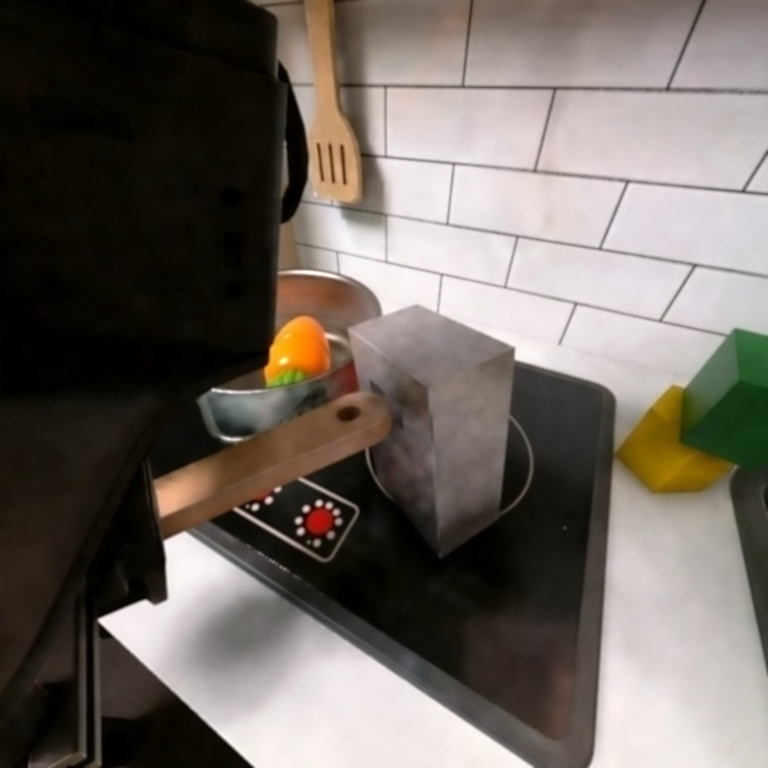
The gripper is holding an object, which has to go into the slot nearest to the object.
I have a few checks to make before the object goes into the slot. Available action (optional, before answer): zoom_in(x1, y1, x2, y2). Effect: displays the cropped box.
zoom_in(130, 200, 550, 620)
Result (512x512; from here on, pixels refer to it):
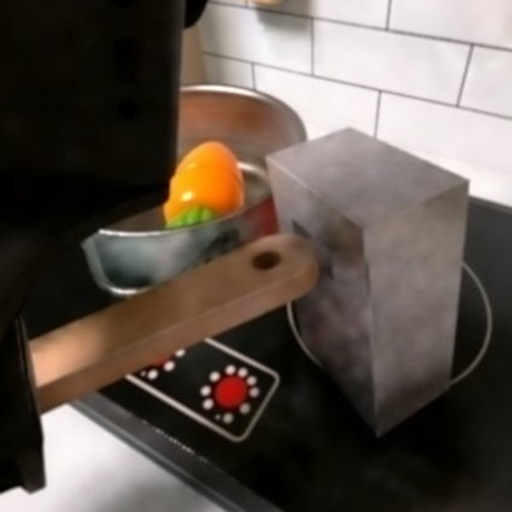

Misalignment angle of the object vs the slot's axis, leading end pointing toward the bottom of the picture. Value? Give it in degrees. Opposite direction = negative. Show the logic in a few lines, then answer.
Leading end at x=311, y=252
50 mm back along its center line: x=119, y=338
If it were straight, that would be at x=120, y=340
The difference has a component of 1.8 px toward the top of the picture
At about 4.49 px/mm, that's 1.8 / 4.49 = 0.4 mm
Its back end leans asin(0.4 / 50) = 0° that way
Answer: 0

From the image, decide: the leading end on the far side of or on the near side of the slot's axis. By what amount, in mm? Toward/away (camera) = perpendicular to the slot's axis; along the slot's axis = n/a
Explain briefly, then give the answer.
Leading end at x=311, y=252, slot at x=311, y=248
Gap along the axis ≈ 4.9 mm
Pushed straight in, it lands at x=327, y=245
Its miss has a component of 15.1 px to the near side
Scale that way ≈ 1.26 px/mm
Offset = 15.1 / 1.26 = 12.0 mm
Answer: Near side, 12.0 mm

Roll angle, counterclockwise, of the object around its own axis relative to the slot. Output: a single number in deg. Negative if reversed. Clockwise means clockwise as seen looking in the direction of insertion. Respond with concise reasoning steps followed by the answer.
Across its leading end, its midline runs from x=309, y=240 to x=313, y=263
Matched to the slot, that would run from x=310, y=240 to x=313, y=263
So it's rolled about 1° counterclockwise
Answer: 1

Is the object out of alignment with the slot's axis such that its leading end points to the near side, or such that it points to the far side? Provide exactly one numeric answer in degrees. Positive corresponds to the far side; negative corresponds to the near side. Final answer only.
1

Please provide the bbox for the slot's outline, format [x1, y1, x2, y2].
[291, 217, 334, 282]

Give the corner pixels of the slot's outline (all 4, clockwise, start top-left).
x=291, y=217, x=330, y=252, x=334, y=282, x=296, y=245

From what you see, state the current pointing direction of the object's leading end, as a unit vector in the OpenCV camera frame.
[0.86, -0.36, 0.37]

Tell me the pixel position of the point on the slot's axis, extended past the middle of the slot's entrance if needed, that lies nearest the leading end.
x=297, y=254
